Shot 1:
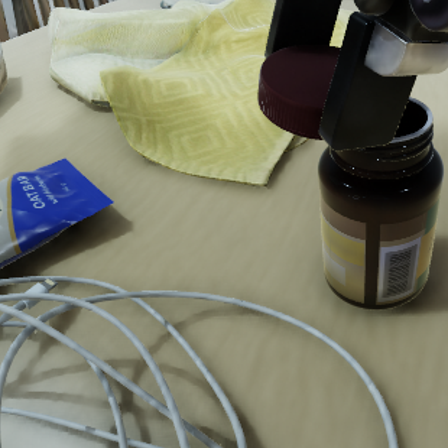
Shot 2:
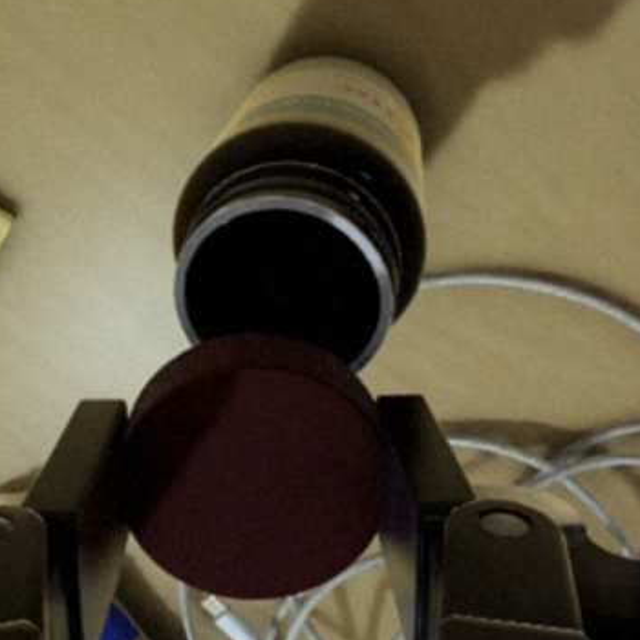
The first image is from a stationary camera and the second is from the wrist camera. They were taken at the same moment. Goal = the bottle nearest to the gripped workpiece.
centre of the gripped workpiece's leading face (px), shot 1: (321, 100)
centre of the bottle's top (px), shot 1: (382, 114)
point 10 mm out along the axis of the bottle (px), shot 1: (383, 88)
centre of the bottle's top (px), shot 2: (280, 302)
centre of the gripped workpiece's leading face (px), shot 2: (255, 450)
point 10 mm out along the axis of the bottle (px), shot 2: (271, 332)
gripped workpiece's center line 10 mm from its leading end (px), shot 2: (254, 488)
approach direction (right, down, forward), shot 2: [0.14, -0.38, 0.91]
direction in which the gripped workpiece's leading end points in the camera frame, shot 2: [-0.01, -0.32, 0.95]
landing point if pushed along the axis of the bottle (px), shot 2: (264, 415)
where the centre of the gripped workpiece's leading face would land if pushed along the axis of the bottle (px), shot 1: (322, 126)
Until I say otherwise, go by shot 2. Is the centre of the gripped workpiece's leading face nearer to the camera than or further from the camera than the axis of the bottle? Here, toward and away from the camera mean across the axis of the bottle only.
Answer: further
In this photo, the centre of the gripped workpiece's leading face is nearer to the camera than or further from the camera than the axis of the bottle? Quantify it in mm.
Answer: further, 22 mm
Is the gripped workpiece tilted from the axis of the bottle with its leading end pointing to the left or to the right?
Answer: left
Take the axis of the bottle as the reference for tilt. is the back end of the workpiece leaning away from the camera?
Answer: no
